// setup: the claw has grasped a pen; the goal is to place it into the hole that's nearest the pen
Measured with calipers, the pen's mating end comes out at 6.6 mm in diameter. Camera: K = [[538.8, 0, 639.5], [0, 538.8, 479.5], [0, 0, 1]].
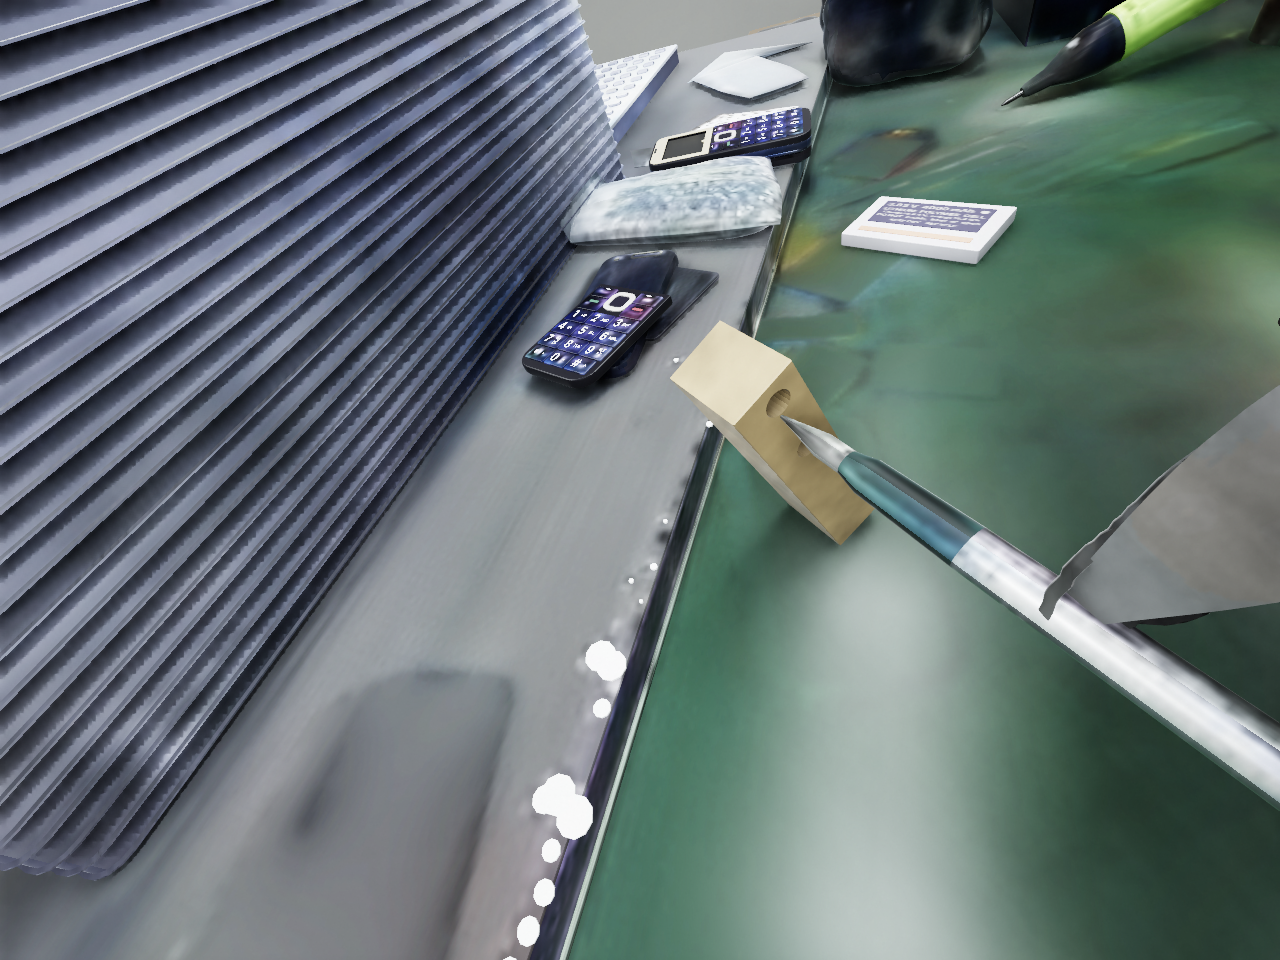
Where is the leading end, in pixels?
(781, 416)
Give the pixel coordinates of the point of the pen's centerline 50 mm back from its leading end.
(949, 534)
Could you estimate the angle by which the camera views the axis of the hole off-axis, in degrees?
54 deg
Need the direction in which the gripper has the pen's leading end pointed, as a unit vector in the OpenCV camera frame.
[-0.56, -0.58, 0.60]
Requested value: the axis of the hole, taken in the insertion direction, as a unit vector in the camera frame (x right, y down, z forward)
[-0.52, -0.54, 0.66]
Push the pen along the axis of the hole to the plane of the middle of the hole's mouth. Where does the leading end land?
(776, 412)
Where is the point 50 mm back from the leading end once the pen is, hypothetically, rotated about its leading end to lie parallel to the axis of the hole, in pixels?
(949, 527)
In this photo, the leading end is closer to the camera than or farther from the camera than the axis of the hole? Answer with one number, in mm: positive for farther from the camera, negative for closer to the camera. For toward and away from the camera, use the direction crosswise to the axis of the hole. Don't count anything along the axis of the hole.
1.7
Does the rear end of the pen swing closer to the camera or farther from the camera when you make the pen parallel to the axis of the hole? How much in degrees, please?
closer, 5 deg
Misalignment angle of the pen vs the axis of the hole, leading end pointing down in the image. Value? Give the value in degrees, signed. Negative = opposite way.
-1
